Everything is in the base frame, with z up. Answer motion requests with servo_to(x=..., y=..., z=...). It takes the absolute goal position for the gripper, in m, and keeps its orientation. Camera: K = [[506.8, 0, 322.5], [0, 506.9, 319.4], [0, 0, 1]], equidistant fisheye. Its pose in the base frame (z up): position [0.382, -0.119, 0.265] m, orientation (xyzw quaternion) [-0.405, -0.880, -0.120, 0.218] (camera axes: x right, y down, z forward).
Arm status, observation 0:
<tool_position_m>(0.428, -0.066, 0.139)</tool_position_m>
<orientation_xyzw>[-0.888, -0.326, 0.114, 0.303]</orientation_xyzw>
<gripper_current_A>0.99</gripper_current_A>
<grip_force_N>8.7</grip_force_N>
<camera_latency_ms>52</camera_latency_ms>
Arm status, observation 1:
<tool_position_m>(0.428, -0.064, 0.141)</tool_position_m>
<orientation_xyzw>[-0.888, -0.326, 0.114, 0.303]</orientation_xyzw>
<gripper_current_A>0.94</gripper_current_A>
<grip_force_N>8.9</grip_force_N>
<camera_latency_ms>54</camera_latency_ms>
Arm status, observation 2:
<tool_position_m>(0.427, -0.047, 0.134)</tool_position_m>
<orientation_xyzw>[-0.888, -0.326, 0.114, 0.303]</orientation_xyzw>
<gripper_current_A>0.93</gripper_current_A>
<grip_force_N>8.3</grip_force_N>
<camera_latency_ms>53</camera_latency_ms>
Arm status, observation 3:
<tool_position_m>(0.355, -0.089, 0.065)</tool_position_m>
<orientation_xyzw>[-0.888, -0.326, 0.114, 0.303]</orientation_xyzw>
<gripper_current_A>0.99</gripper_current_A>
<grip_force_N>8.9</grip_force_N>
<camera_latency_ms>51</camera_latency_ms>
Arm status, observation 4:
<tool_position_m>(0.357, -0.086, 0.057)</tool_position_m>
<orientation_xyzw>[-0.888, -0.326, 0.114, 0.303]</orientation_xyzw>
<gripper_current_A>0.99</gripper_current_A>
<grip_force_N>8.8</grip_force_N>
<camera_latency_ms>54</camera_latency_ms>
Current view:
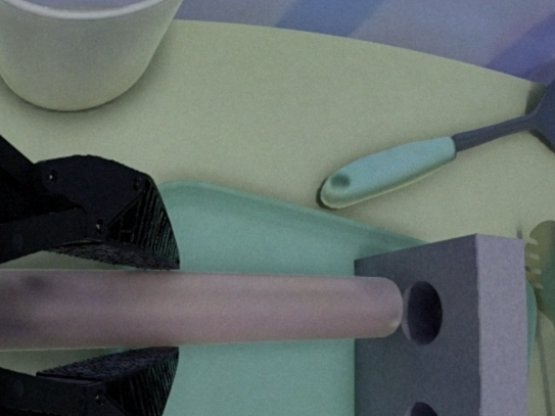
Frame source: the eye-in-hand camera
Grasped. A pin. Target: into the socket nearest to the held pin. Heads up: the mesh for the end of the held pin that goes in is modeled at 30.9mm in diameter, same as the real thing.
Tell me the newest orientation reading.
[-0.888, -0.326, 0.114, 0.303]
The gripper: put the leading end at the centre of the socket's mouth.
servo_to(x=0.350, y=-0.074, z=0.068)
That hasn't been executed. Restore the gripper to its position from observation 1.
servo_to(x=0.428, y=-0.064, z=0.141)
